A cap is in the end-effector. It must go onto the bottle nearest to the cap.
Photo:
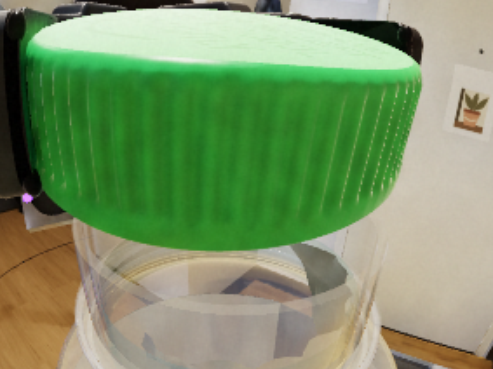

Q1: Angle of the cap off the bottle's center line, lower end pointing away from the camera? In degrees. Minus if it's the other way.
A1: +12.3

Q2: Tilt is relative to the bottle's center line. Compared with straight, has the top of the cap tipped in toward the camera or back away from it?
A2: It has tipped 12.3 degrees in toward the camera.

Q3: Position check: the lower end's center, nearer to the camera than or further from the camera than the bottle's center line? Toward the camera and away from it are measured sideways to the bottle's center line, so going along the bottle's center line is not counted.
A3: Further

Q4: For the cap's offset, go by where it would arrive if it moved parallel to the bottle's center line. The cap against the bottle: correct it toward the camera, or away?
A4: toward the camera

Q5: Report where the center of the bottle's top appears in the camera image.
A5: (231, 208)

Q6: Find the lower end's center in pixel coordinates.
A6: (217, 126)

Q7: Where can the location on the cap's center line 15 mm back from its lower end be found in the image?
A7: (225, 35)

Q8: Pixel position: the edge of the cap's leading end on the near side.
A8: (203, 254)

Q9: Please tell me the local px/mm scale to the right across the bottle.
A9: 6.2

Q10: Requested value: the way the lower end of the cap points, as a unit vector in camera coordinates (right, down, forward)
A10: [-0.18, 0.84, 0.51]

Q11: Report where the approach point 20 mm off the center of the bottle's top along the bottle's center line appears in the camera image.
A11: (244, 80)

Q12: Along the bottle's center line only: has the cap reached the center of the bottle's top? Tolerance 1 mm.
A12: No

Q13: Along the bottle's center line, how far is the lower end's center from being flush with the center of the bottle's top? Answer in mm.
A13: 11.9 mm

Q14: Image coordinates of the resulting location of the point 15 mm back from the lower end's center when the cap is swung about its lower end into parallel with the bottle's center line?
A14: (228, 34)

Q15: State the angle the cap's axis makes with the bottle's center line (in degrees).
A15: 12.4 degrees
